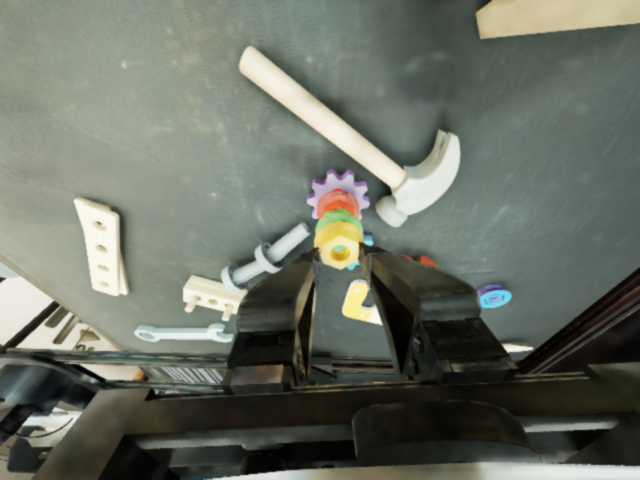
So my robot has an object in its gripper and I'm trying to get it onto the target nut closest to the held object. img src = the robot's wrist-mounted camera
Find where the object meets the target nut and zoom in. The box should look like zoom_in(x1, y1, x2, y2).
zoom_in(290, 190, 390, 290)
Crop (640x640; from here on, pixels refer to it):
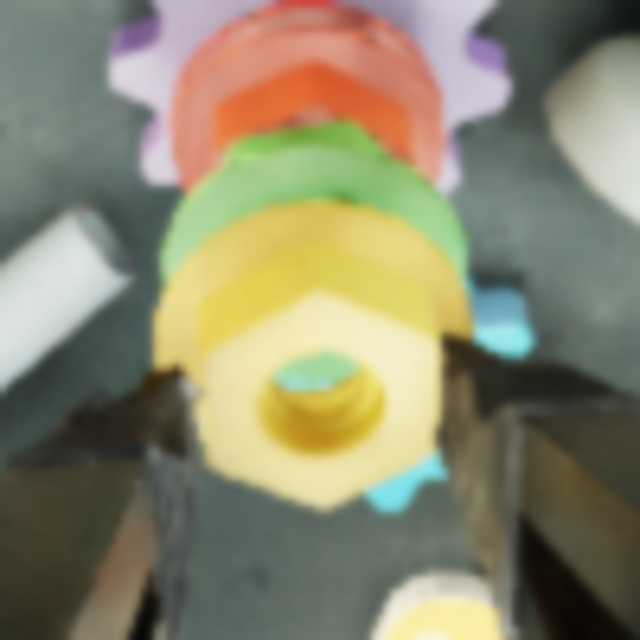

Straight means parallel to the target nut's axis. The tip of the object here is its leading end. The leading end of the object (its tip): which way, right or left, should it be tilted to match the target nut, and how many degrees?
Right, 4°

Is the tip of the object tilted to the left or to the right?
The tip is tilted to the left.

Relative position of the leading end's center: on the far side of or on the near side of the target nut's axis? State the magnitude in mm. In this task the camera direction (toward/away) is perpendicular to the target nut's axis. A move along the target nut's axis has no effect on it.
Far side, 0.3 mm

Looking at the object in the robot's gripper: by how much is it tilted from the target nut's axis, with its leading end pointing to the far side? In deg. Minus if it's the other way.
8
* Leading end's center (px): (311, 339)
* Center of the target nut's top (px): (313, 275)
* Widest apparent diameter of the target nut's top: 305 px
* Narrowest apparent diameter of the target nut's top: 240 px
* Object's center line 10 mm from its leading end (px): (319, 392)
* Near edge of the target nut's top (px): (310, 146)
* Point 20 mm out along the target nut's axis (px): (316, 395)
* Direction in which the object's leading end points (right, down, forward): [-0.01, -0.53, 0.85]
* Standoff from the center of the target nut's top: 10.8 mm
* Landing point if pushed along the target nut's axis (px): (310, 277)
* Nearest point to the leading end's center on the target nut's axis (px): (315, 336)
